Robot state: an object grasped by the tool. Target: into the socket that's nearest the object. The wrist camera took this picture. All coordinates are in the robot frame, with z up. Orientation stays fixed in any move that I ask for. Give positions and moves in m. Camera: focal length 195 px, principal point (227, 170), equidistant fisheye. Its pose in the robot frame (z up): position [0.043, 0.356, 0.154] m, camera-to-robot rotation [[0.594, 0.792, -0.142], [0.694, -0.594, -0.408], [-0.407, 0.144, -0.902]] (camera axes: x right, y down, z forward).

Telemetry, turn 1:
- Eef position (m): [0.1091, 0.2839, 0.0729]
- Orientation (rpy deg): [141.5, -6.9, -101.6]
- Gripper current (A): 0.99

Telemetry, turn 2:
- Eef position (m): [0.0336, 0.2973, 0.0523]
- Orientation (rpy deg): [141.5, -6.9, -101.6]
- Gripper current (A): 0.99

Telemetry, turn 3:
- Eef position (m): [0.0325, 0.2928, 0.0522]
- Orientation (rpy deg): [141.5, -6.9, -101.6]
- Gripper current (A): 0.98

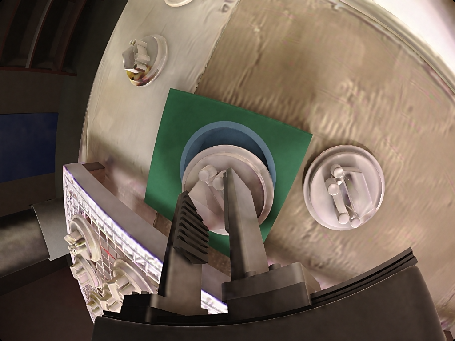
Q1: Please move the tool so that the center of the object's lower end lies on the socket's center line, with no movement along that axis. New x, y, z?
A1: [0.0198, 0.2935, 0.0522]

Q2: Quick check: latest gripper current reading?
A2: 0.98 A
